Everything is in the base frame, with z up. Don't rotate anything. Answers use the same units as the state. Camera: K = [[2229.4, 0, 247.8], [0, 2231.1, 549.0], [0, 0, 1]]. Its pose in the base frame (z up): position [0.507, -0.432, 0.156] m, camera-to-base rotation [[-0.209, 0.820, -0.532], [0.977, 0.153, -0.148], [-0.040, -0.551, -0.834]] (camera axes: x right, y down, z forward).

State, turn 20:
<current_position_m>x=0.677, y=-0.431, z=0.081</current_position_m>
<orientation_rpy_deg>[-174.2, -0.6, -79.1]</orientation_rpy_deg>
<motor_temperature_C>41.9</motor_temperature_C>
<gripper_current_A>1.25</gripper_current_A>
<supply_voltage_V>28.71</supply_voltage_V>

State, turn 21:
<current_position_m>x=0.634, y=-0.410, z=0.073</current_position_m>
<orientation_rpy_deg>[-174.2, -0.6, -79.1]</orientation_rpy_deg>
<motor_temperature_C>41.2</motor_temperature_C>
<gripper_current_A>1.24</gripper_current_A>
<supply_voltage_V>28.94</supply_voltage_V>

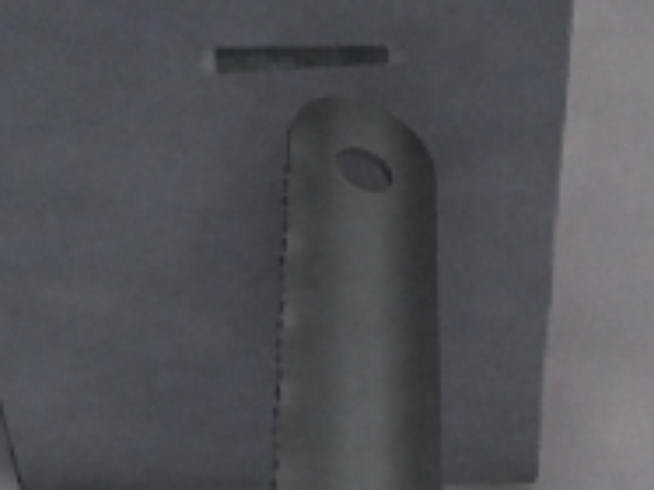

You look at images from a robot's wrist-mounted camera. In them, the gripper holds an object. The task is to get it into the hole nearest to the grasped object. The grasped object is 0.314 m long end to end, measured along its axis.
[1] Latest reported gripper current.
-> 1.24 A
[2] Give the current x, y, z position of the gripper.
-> x=0.634, y=-0.410, z=0.073
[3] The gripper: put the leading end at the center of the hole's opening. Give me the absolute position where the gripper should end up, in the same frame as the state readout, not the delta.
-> x=0.632, y=-0.414, z=0.075
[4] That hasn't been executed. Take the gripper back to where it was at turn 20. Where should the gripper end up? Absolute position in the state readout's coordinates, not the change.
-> x=0.677, y=-0.431, z=0.081
